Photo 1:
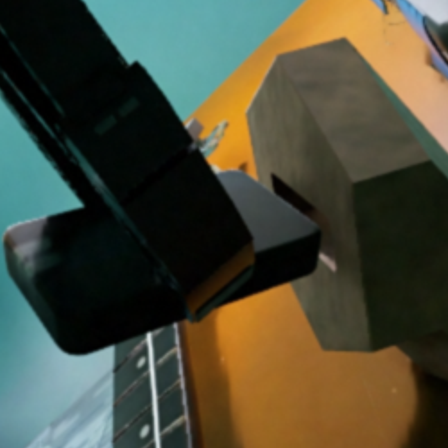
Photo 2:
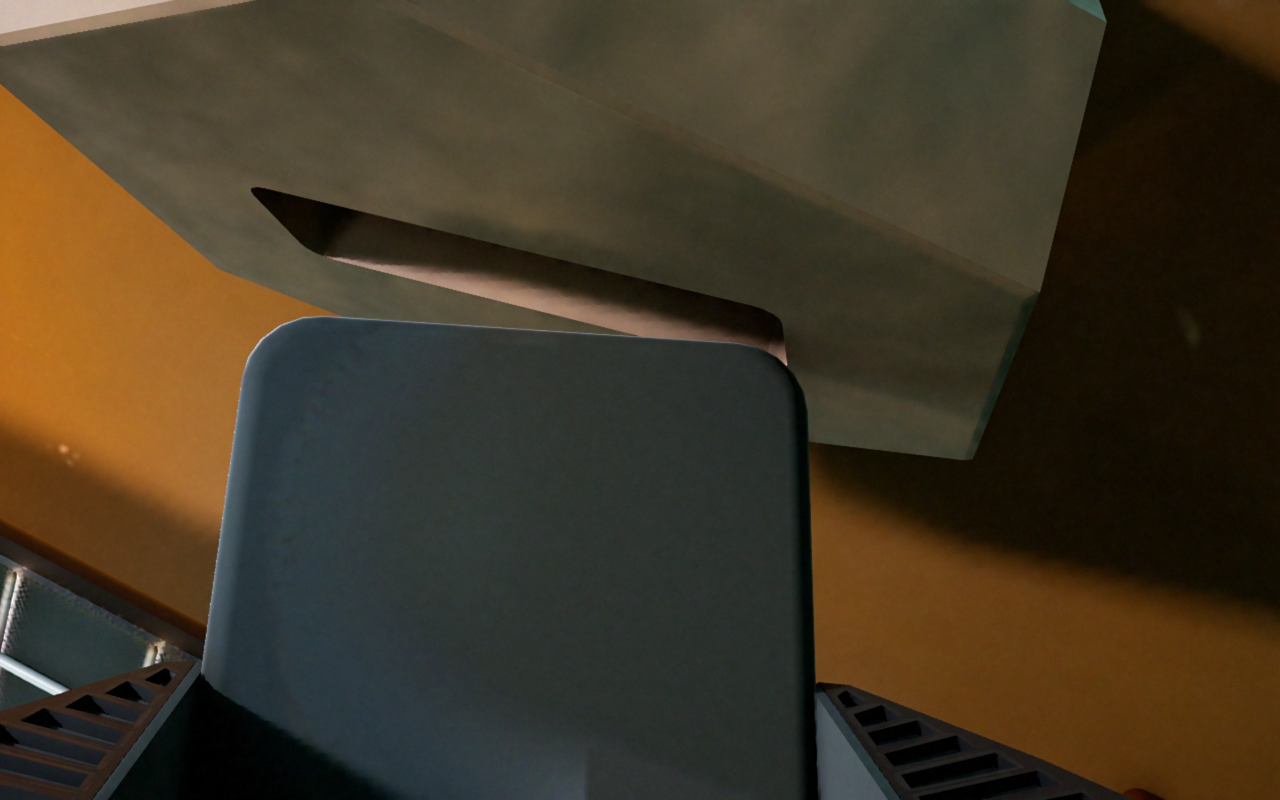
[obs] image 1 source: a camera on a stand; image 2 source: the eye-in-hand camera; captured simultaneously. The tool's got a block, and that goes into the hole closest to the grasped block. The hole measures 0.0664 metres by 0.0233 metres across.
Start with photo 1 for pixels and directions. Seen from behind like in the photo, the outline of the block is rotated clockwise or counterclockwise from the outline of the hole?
clockwise
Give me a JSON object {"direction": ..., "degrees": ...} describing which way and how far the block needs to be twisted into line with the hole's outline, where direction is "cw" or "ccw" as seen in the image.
{"direction": "ccw", "degrees": 13}
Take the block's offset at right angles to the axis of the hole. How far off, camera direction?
8 mm too close to the camera.
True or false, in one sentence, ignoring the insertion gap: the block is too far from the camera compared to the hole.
False, it is not too far from the camera.
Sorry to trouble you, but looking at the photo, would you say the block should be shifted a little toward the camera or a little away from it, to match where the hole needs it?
away
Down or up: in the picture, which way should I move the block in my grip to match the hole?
down
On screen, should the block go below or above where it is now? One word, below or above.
below
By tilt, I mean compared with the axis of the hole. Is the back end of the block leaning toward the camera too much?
Yes
